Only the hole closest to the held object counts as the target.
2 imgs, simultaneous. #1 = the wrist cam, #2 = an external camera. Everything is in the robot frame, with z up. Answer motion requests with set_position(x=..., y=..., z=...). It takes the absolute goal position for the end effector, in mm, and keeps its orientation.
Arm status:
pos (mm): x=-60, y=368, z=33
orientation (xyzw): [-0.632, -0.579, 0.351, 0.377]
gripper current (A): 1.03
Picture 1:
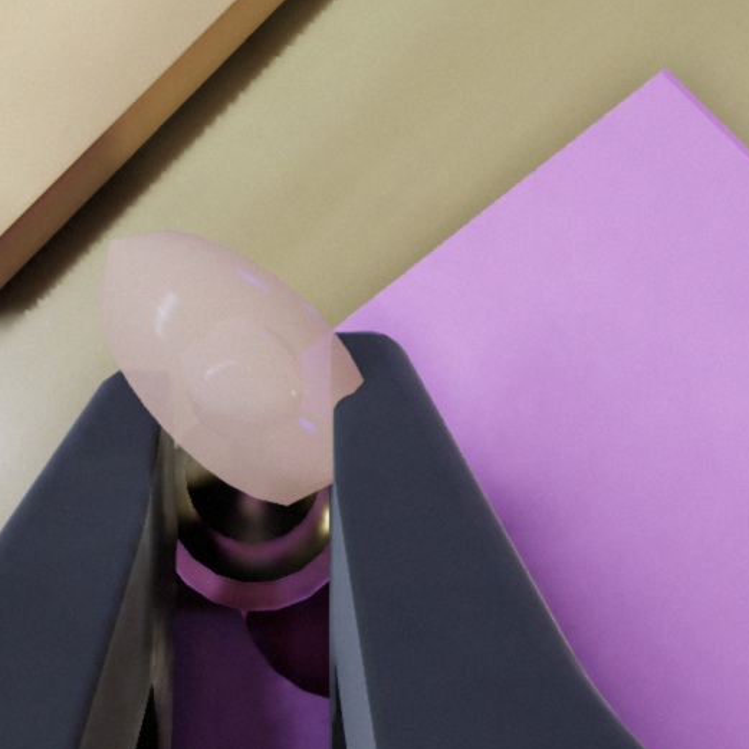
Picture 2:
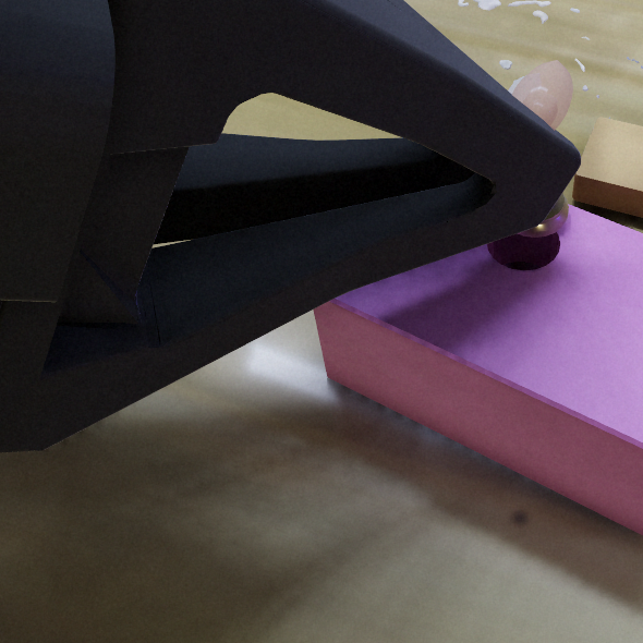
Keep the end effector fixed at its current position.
set_position(x=-60, y=368, z=33)
